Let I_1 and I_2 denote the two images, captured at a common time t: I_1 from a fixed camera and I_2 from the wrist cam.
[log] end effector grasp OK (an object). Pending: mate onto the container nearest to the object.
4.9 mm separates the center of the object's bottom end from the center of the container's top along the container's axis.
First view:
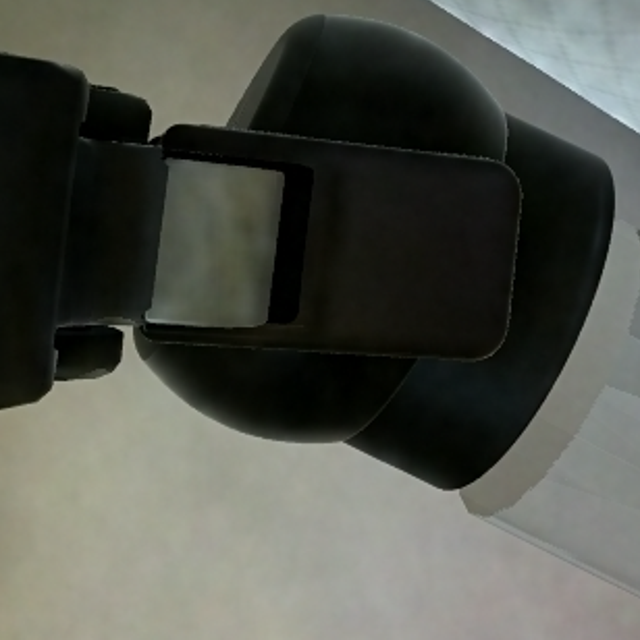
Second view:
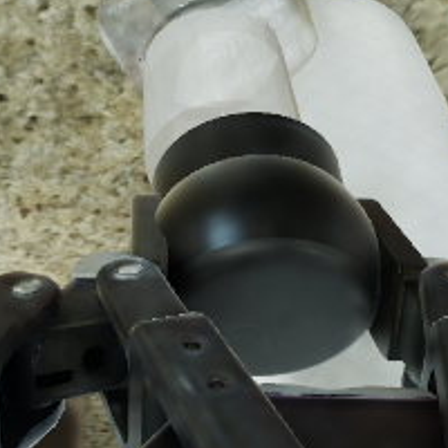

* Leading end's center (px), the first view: (516, 316)
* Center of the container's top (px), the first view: (546, 362)
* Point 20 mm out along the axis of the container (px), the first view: (412, 289)
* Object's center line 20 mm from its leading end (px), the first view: (381, 252)
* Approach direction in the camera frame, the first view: [0.82, 0.50, 0.29]
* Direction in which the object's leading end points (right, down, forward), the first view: [0.84, 0.45, 0.31]
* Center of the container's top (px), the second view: (225, 162)
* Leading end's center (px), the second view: (244, 185)
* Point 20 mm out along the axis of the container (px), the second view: (233, 220)
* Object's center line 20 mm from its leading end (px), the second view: (253, 242)
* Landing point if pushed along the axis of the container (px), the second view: (242, 172)
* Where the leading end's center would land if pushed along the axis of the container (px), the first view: (547, 333)

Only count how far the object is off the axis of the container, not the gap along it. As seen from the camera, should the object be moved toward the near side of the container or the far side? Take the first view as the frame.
near

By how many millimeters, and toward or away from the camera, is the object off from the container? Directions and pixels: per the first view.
4.9 mm away from the camera.

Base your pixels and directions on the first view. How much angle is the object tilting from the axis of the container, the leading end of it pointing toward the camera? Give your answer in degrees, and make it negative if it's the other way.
-1
